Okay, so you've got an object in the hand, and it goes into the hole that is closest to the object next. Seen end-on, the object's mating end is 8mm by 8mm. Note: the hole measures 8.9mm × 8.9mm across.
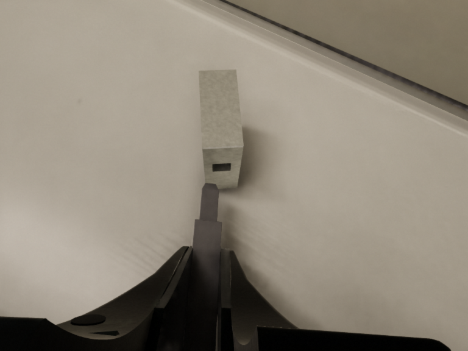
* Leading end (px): (209, 185)
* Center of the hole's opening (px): (221, 167)
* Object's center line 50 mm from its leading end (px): (201, 294)
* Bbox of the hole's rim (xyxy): [212, 163, 231, 171]
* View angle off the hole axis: 66°
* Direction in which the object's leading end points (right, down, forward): [0.03, -0.88, 0.48]
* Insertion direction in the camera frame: [-0.08, -0.92, 0.38]
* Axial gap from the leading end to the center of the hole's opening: 7 mm
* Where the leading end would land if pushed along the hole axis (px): (209, 172)
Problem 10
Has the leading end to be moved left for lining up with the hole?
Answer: No
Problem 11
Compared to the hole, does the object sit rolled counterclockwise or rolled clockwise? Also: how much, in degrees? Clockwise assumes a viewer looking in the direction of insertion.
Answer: Hard to tell from this view: probably between 33° clockwise and 4° clockwise. I'd look again from closer, or from another side.
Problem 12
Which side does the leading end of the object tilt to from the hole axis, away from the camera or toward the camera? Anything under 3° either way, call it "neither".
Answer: Away
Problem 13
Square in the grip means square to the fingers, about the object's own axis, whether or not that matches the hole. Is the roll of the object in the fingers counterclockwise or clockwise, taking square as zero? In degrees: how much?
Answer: Hard to tell from this view: somewhere between 22° clockwise and 6° counterclockwise. A closer look or another angle would help.
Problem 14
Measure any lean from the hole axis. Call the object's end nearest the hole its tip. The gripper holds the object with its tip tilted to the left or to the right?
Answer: The tip is tilted to the right.
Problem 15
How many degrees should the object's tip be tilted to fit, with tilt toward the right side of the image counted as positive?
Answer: -6°
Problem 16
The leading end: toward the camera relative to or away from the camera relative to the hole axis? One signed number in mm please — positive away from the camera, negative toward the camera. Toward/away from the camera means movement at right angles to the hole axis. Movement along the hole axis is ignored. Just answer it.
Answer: 5
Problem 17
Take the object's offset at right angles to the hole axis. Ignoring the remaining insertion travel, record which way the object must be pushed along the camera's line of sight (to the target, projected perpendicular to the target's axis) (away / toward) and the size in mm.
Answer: Toward, 5 mm
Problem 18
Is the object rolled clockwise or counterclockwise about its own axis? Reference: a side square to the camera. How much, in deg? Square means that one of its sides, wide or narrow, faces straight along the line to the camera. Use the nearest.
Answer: Hard to tell from this view: somewhere between 11° clockwise and 18° counterclockwise. A closer look or another angle would help.
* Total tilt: 9°
